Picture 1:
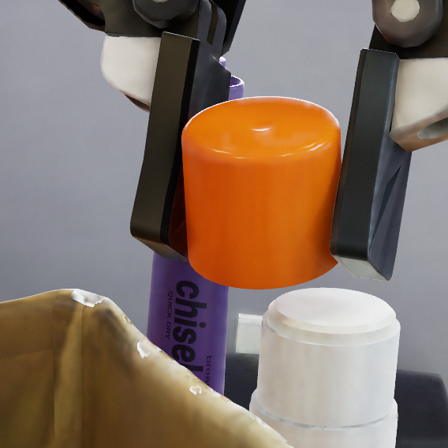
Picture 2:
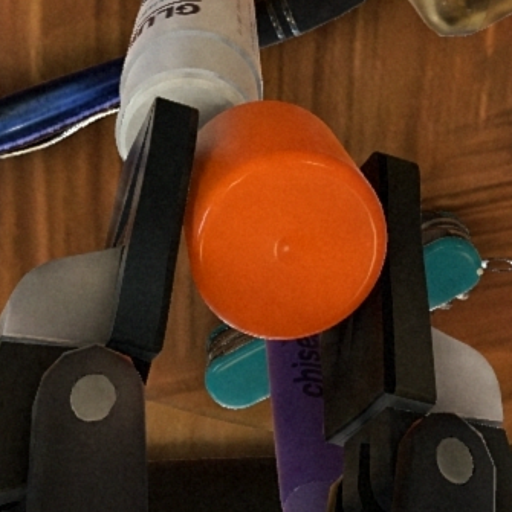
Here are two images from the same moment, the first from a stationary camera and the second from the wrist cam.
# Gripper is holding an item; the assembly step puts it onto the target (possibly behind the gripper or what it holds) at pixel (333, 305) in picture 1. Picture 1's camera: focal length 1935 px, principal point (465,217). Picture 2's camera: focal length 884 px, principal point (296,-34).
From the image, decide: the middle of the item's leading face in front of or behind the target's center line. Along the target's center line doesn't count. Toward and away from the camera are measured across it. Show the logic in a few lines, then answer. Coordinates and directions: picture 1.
Picture 1: leading end at (266,253), target at (333,305)
Picture 2: leading end at (263,181), target at (186,142)
Let g be the gap along the axis, d the offset away from picture 1's camera, and s the offset to the right in picture 1
s ≈ -12.5 mm
In picture 1 it looks 8.4 mm out along the axis: 0.94 g + 0.33 d + 0.01 s = 8.4
In picture 2 it looks 5.7 mm out along the axis: 0.48 g + 0.88 d + 0.01 s = 5.7
Solving: g = 8.3 mm, d = 2.1 mm
Answer: Behind
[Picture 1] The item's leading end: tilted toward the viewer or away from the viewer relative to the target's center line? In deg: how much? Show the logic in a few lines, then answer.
If it were straight, the item would be seen about 72° from end-on
It's seen about 63° from end-on
Its tail end leans 72 - 63 = 9° toward the viewer, so its leading end points away from the viewer
Answer: Away, 9 degrees
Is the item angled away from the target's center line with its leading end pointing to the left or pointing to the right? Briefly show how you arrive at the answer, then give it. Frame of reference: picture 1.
Leading end at (266,253)
20 mm back along its center line: (259,151)
If it were straight, that would be at (273,144)
The difference has a component of 13.0 px to the left
At about 5.77 px/mm, that's 13.0 / 5.77 = 2.3 mm
Its tail end leans asin(2.3 / 20) = 7° that way, so its leading end points to the right
Answer: Right
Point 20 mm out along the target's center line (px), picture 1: (341,198)
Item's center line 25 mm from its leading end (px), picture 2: (296,250)
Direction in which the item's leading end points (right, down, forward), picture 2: [-0.21, -0.13, 0.97]
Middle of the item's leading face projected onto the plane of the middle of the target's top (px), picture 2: (260,156)
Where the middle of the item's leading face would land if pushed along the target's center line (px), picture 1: (263,297)
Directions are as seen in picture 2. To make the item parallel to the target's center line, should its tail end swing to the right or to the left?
Left
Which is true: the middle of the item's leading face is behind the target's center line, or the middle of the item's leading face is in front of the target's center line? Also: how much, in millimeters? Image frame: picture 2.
Behind, 3.1 mm
